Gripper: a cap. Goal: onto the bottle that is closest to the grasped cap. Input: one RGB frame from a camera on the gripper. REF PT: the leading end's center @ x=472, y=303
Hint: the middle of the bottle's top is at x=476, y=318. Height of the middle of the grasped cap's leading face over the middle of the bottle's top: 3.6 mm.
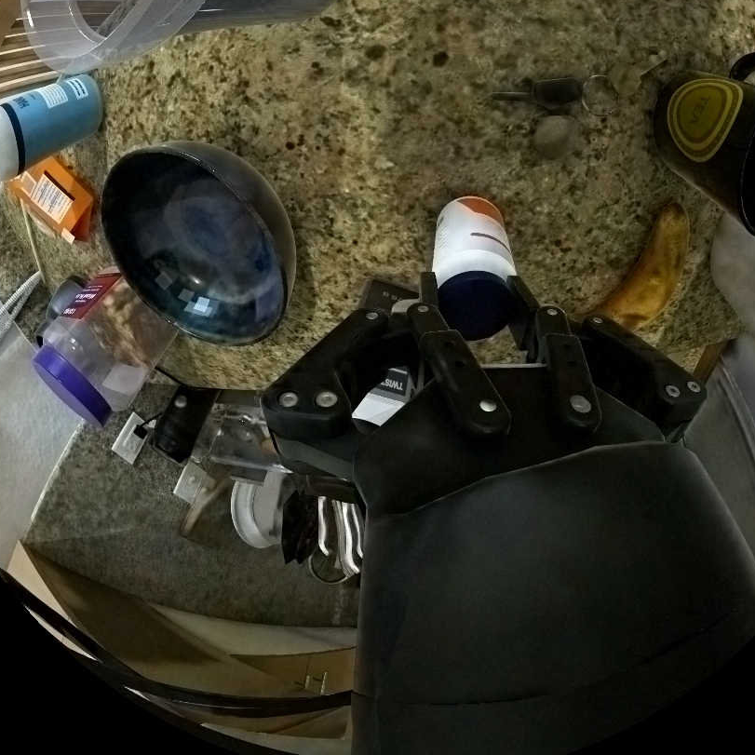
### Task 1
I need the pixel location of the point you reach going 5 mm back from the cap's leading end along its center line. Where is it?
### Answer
x=474, y=310

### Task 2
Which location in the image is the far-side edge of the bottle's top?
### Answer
x=476, y=341

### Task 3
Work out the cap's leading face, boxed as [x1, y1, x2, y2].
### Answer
[432, 270, 512, 332]

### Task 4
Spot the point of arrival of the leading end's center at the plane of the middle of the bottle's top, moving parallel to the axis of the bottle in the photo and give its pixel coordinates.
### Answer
x=472, y=298

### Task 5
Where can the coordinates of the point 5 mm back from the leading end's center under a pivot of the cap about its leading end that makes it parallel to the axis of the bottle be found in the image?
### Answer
x=473, y=310

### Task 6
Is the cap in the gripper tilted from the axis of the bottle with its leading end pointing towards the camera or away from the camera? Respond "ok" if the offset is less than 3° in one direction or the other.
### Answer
ok

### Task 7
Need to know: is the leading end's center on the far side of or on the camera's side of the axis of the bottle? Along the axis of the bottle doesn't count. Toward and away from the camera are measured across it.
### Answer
camera's side

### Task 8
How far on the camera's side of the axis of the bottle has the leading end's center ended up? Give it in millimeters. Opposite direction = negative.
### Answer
13
